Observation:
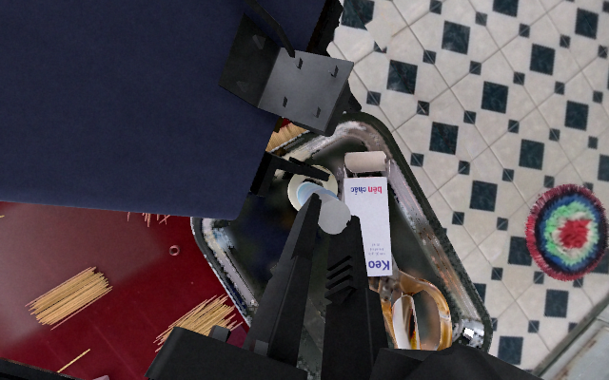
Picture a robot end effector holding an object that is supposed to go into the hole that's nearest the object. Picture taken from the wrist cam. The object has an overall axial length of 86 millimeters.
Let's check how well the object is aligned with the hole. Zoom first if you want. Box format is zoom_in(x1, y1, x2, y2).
zoom_in(250, 150, 350, 250)
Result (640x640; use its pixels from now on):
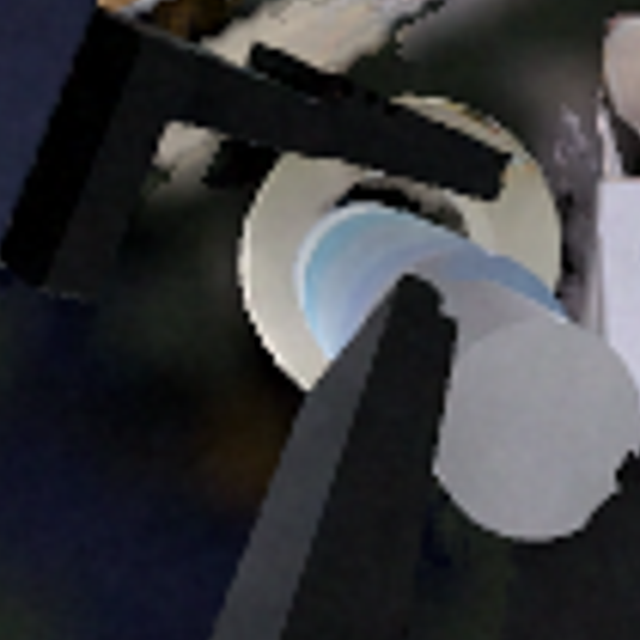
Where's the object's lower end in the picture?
[365, 276]
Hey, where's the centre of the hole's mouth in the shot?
[405, 256]
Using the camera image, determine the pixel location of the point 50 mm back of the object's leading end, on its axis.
[437, 339]
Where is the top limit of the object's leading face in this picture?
[366, 203]
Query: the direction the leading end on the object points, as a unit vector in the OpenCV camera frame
[-0.14, -0.12, 0.98]
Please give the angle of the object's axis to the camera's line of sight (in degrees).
12°
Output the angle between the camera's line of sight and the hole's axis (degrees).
9°
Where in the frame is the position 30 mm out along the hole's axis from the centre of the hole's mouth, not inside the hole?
[444, 255]
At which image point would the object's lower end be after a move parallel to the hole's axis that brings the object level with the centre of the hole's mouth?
[362, 275]
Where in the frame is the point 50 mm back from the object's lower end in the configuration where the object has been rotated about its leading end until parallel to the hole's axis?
[427, 282]
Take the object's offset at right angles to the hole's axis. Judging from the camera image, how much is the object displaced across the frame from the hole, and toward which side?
6 mm toward the left
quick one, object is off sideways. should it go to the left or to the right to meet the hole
to the right
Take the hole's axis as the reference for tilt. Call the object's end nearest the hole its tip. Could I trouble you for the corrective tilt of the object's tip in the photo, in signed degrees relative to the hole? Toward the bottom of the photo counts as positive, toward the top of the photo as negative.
+7°
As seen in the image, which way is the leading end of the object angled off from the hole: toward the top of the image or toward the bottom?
top
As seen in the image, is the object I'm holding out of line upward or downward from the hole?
downward
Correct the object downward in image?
No
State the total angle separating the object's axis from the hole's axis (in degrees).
7°
